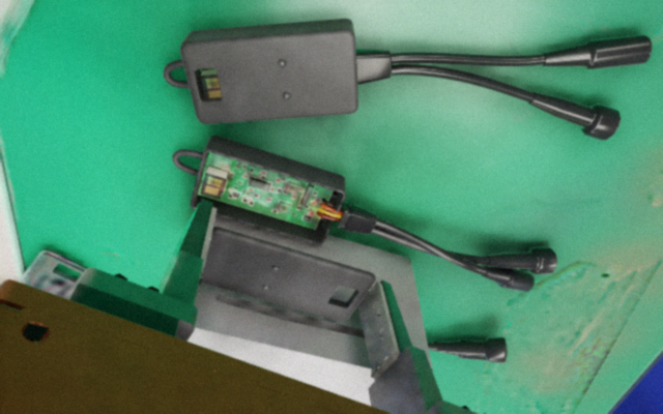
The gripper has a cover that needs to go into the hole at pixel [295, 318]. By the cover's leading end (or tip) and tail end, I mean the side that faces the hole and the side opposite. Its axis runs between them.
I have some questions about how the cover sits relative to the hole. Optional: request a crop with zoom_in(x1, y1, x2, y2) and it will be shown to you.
zoom_in(20, 4, 430, 414)
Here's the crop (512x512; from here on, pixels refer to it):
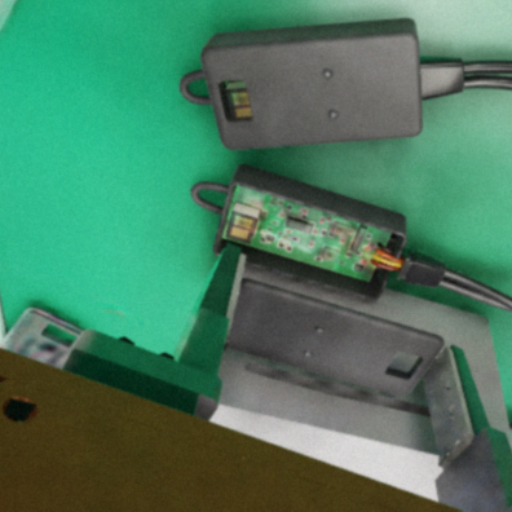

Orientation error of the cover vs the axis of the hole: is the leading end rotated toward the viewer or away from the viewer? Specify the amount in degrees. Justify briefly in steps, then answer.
If it were straight, the cover would be seen about 45° from end-on
It's seen about 36° from end-on
Its tail end leans 45 - 36 = 9° toward the viewer, so its leading end points away from the viewer
So: Away, 9°
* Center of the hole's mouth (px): (343,392)
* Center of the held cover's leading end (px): (314,371)
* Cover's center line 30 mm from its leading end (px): (340,319)
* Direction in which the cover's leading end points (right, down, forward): [-0.35, 0.66, 0.67]
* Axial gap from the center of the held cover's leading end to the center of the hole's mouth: 2.6 mm
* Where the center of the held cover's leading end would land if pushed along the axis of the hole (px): (312,376)
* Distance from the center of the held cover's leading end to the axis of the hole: 12.1 mm
